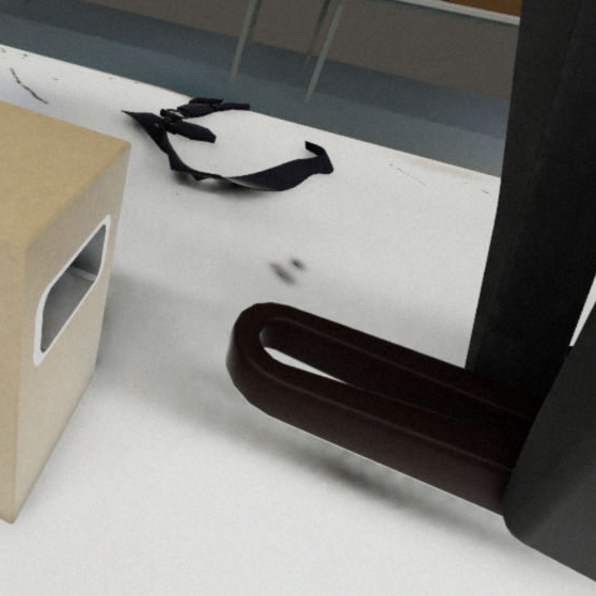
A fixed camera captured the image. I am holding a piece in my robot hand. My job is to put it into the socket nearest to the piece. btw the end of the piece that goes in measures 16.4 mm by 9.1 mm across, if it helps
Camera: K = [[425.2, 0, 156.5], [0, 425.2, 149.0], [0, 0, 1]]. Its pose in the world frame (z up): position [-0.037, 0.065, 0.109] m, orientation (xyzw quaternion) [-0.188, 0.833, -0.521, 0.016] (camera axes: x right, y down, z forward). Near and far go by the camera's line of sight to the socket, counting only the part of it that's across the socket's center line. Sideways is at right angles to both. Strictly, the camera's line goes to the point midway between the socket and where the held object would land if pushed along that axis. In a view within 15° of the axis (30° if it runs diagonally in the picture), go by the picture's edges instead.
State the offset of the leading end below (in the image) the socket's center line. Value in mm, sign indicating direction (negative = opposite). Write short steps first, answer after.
Leading end at x=229, y=336, socket at x=76, y=283
Gap along the axis ≈ 27.7 mm
Pushed straight in, it lands at x=77, y=275
Its miss has a component of 8.7 px toward the top of the picture
Scale that way ≈ 5.98 px/mm
Offset = 8.7 / 5.98 = 1.5 mm
Final answer: -1.5
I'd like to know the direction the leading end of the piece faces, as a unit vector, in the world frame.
[1.00, 0.01, -0.01]
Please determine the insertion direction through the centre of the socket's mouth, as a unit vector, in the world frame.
[1.00, 0.00, 0.00]
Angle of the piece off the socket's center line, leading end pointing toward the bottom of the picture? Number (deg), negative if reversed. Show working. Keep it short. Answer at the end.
Leading end at x=229, y=336
30 mm back along its center line: x=428, y=415
If it were straight, that would be at x=427, y=418
The difference has a component of 2.9 px toward the top of the picture
At about 7.46 px/mm, that's 2.9 / 7.46 = 0.4 mm
Its tail end leans asin(0.4 / 30) = 1° that way, so its leading end points toward the bottom of the picture
Final answer: +1
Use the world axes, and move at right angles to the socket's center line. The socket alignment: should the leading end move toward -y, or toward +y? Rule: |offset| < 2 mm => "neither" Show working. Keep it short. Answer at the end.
Move toward the bottom of the picture ≈ 1.5 mm, along [0.00, 0.74, -0.67]
Move away from the viewer ≈ 1.3 mm, along [0.00, -0.67, -0.74]
y: 1.5 × 0.74 + 1.3 × -0.67 = 0.2 mm
Final answer: neither
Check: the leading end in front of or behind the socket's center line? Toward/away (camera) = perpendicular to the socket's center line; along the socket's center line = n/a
in front
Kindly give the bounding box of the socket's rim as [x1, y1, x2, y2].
[39, 218, 107, 360]
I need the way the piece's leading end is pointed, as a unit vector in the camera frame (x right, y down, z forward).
[-0.93, -0.28, 0.22]
